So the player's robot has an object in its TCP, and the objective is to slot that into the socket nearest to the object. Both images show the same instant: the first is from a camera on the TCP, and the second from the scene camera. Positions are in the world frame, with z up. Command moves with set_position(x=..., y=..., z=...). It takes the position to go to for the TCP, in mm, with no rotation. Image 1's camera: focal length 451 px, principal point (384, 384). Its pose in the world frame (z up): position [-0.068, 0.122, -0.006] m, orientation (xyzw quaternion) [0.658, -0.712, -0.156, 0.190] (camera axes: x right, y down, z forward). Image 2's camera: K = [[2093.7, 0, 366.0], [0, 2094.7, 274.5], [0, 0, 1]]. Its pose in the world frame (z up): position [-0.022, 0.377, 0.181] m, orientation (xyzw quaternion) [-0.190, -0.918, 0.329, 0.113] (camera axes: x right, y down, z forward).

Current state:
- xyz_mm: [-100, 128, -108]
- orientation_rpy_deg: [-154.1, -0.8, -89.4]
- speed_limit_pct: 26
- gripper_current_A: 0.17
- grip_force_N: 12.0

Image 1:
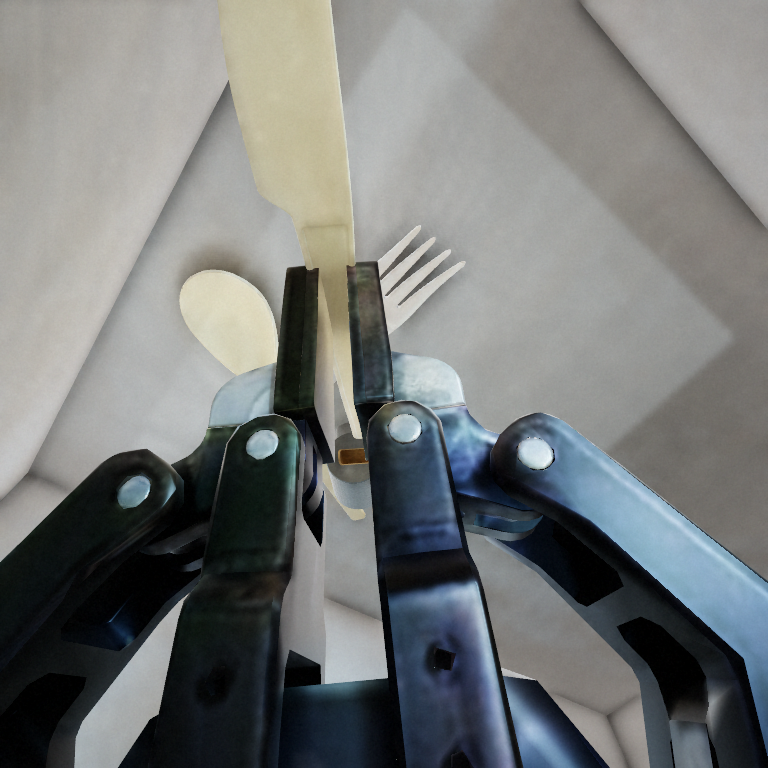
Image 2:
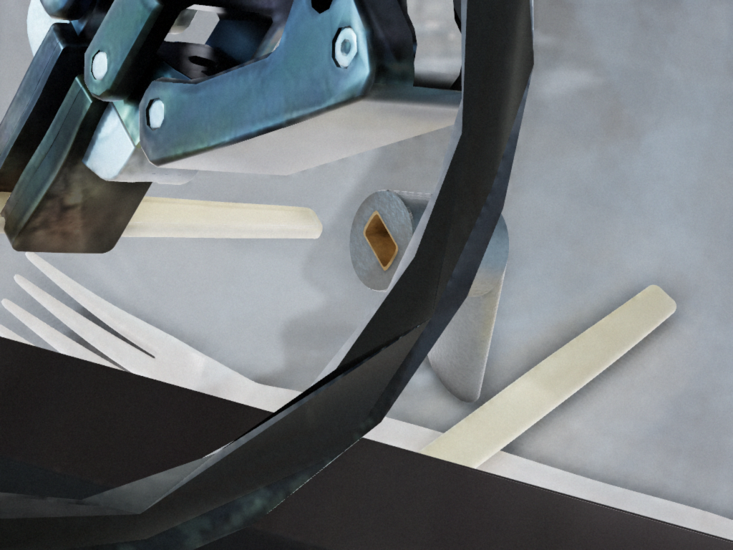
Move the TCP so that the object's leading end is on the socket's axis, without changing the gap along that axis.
set_position(x=-100, y=132, z=-108)
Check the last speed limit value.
26%
